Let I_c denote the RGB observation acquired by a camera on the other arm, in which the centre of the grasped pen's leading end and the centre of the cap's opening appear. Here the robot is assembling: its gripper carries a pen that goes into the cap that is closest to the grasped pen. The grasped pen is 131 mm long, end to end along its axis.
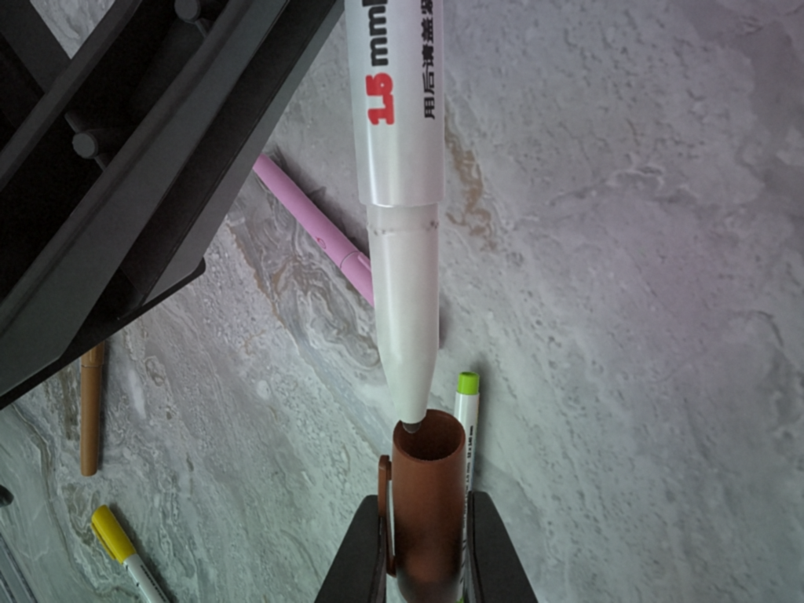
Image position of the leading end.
[412, 431]

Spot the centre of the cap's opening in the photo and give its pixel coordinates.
[429, 434]

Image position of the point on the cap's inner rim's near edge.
[429, 460]

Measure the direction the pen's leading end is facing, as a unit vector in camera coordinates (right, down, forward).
[0.05, 0.94, 0.34]

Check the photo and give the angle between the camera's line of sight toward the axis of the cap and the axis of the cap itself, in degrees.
42

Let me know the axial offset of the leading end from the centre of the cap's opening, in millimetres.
4.9

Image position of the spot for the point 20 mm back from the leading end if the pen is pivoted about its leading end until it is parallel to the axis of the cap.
[409, 311]

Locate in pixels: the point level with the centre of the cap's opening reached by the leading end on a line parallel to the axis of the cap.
[412, 455]

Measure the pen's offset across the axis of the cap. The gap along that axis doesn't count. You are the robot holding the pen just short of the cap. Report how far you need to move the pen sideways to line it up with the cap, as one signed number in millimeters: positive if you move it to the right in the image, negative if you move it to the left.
+2.4 mm

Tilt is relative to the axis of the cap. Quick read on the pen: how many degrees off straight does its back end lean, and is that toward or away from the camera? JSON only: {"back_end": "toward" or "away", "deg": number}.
{"back_end": "away", "deg": 14}

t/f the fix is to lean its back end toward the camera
true

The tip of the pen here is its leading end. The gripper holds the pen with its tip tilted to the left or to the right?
The tip is tilted to the right.

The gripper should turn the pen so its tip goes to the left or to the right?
So the tip goes to the left.

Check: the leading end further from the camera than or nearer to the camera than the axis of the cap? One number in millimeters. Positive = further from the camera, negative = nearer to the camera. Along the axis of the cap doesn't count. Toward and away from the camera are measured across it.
-3.9
